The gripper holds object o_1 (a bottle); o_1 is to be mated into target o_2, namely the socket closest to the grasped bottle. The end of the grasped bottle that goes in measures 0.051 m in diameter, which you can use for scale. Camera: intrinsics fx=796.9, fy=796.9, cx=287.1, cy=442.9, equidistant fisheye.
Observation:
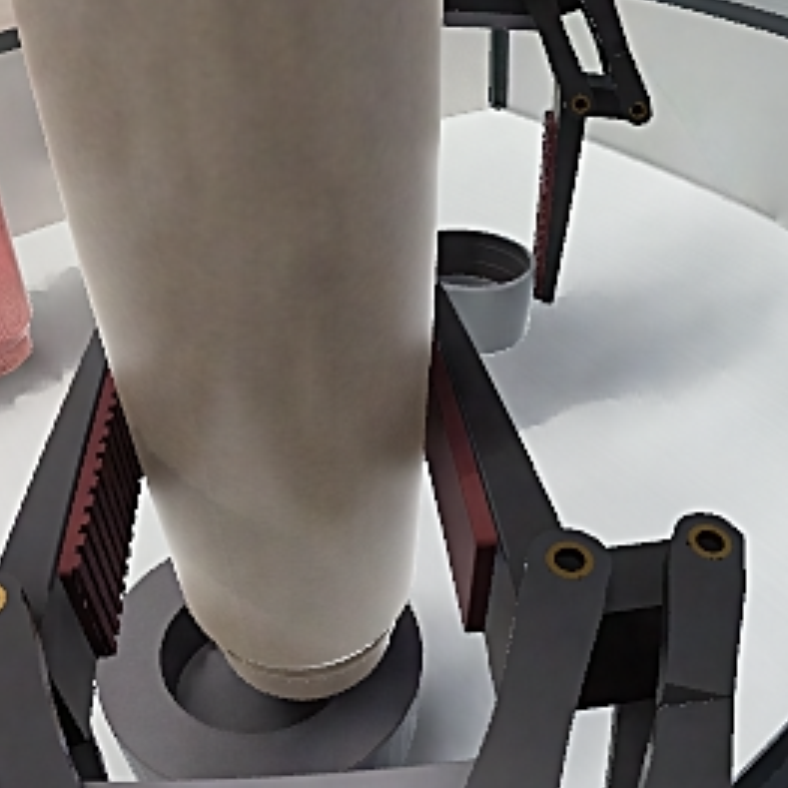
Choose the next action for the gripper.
Tilt the bottle's upper end 7° farther from the camera, pivoting on its lower end. Move the bottle 14.0 mm left and 3.7 mm closer to the camera. Then push it straight in.
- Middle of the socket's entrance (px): (256, 648)
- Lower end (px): (304, 622)
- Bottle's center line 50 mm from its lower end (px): (290, 509)
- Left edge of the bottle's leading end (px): (219, 634)
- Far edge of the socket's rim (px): (248, 575)
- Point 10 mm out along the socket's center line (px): (252, 626)
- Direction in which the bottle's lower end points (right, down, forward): [0.08, 0.68, 0.73]
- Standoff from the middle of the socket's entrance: 4.1 mm
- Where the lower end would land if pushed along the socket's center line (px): (305, 631)
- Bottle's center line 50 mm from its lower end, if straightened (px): (292, 489)
